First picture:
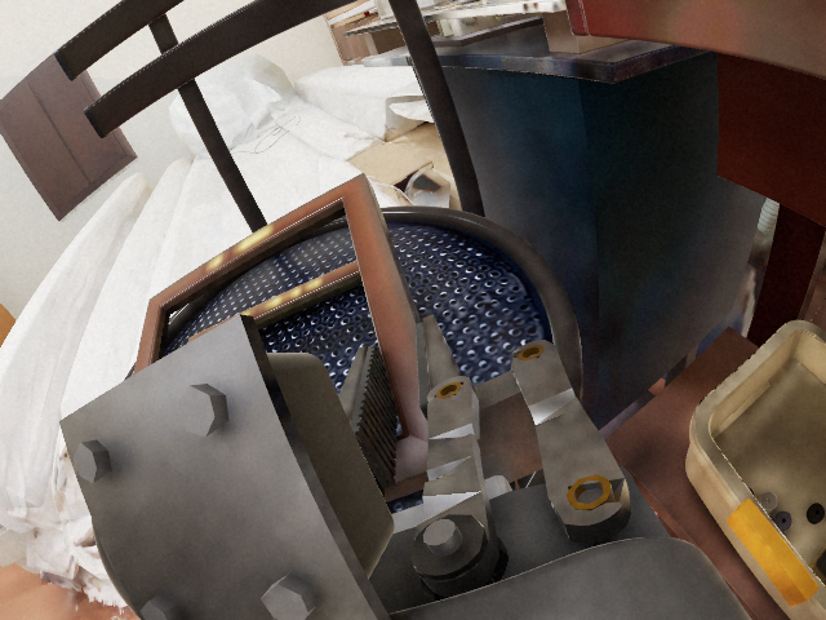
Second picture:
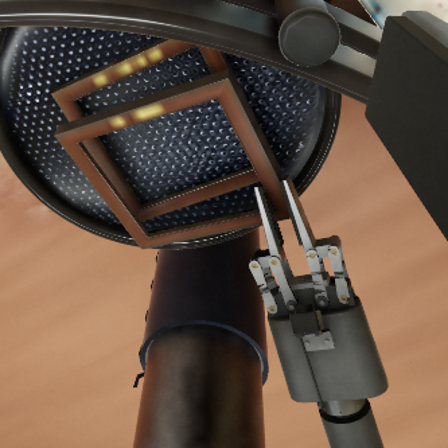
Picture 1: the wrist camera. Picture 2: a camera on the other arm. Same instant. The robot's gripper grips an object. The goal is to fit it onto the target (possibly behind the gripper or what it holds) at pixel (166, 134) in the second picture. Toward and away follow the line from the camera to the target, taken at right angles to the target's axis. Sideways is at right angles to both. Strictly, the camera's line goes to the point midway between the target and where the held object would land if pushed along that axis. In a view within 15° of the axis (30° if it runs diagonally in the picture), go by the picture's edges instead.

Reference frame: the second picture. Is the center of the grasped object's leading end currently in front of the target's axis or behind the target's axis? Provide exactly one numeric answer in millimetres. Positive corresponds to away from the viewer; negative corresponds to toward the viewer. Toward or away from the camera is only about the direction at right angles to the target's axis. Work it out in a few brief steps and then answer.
The second picture: leading end at (179, 166), target at (166, 134)
The first picture: leading end at (254, 363), target at (276, 379)
Let g be the gap along the axis, d the offset away from the second picture's camera, and s the offset to the right in the second picture
s ≈ 18.9 mm
In the second picture it looks 28.6 mm out along the axis: 0.5 g + 0.86 d - 0.03 s = 28.6
In the first picture it looks 13.6 mm out along the axis: 0.79 g - 0.27 d - 0.54 s = 13.6
Solving: g = 34.8 mm, d = 13.7 mm
So: 13.7
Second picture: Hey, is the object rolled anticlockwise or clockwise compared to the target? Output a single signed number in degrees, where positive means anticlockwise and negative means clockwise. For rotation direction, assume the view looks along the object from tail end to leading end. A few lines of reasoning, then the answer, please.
Across its leading end, its midline runs from (104, 187) to (266, 143)
Matched to the target, that would run from (105, 189) to (264, 141)
So it's rolled about 2° clockwise
So: -2
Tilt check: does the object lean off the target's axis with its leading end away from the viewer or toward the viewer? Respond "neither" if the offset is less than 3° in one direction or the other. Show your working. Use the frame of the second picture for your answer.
If it were straight, the object would be seen about 33° from end-on
It's seen about 44° from end-on
Its tail end leans 44 - 33 = 11° away from the viewer, so its leading end points toward the viewer
So: Toward
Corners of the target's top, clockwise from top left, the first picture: (188, 337), (384, 247), (461, 455), (151, 548)
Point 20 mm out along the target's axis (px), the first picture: (259, 358)
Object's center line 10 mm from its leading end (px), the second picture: (178, 174)
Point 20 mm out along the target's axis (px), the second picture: (164, 144)
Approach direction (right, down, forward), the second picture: [0.14, -0.46, 0.88]
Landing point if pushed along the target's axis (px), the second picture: (182, 148)
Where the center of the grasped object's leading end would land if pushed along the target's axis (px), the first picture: (288, 402)
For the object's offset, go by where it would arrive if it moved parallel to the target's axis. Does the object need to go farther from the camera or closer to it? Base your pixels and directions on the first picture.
Farther from the camera, by 22.9 mm.
